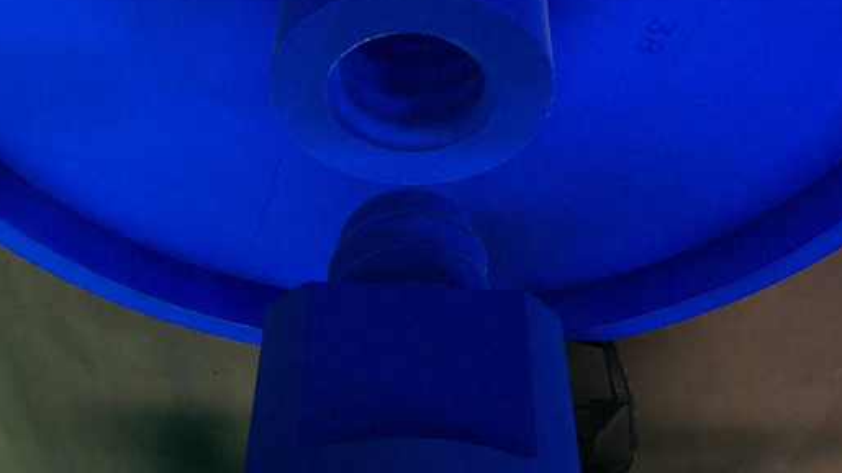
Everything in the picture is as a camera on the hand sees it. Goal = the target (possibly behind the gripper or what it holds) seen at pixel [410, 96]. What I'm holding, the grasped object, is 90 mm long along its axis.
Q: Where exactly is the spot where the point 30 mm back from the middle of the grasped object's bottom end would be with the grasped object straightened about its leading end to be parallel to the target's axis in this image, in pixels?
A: (405, 418)

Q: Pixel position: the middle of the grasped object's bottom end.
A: (408, 226)

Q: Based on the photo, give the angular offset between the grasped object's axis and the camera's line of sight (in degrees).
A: 46°

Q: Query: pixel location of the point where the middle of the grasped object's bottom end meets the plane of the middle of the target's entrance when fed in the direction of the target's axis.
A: (410, 116)

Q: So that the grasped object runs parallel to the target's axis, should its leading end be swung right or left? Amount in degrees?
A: 0°

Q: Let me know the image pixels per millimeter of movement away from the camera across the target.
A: 4.5

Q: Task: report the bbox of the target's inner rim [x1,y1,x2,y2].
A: [325, 34, 495, 152]

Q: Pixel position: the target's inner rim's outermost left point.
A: (325, 95)

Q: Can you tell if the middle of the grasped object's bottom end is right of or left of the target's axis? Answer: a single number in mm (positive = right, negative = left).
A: +0.1

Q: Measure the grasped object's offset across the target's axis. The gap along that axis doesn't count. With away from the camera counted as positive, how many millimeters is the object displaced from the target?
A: 4.5 mm

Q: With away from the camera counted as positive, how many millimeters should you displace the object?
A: -4.5 mm

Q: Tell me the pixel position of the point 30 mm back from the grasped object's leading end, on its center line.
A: (407, 402)

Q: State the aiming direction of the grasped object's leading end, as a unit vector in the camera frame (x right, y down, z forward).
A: [0.01, -0.65, 0.76]

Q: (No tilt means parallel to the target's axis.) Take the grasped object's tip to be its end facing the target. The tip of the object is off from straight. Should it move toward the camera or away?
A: toward

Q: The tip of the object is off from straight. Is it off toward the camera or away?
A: away

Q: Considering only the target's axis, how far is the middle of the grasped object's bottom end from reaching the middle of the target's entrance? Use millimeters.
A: 21.5 mm

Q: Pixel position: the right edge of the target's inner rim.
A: (495, 97)

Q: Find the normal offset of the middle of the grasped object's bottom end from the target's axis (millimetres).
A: 4.5 mm
